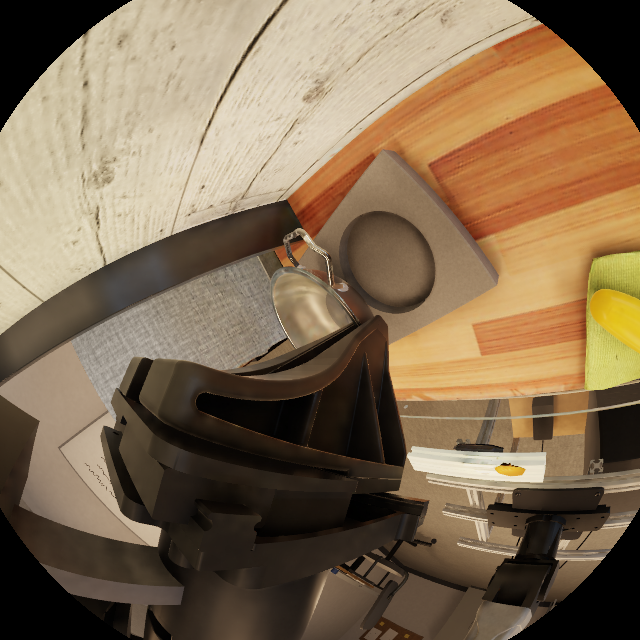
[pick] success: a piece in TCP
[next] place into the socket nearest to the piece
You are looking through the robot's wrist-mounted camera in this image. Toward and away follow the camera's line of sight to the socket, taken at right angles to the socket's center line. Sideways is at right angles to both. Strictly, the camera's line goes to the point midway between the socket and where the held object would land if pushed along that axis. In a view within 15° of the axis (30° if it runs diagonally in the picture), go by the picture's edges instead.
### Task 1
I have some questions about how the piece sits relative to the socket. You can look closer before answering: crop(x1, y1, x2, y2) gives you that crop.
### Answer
crop(290, 150, 540, 400)
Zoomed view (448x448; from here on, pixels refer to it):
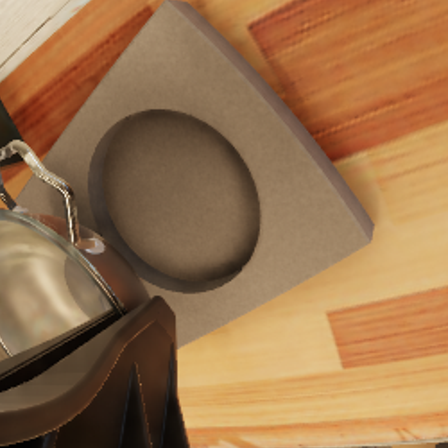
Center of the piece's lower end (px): (99, 291)
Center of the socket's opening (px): (166, 206)
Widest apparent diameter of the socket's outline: 195 px
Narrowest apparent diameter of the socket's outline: 159 px
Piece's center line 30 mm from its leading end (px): (44, 333)
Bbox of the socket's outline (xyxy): [88, 109, 260, 293]
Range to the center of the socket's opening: 18.8 cm
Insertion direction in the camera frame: [0.64, -0.47, 0.61]
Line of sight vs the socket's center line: 33.9°
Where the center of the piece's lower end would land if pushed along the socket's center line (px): (140, 257)
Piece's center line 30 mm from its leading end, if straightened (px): (50, 329)
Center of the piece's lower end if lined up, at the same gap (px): (124, 235)
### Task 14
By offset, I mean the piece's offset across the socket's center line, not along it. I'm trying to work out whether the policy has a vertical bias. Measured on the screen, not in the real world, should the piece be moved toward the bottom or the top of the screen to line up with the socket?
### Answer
Top
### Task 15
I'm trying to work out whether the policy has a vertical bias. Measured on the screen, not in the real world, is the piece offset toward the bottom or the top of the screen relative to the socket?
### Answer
Bottom
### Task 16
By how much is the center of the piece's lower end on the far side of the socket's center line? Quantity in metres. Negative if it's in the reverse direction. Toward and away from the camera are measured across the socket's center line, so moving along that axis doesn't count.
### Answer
0.0279
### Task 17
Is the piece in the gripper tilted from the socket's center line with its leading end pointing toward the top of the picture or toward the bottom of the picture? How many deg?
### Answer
0.0°
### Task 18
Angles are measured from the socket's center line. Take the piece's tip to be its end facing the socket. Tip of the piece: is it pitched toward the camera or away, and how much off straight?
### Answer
Toward, 9.6°
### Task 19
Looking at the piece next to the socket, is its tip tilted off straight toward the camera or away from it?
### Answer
Its tip is tilted off toward the camera.
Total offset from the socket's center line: 0.0299 m
